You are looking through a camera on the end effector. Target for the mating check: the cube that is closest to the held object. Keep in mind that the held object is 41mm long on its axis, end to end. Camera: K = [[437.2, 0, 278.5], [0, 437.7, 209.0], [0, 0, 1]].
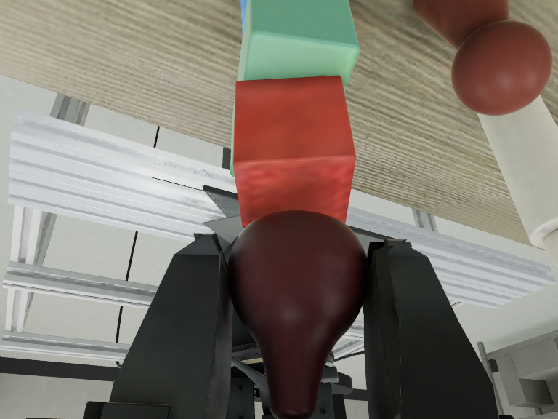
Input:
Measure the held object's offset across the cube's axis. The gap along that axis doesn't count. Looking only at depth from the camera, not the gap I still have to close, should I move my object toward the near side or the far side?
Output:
Toward the near side.
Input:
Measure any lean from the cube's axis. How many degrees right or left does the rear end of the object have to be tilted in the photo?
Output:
5° right.
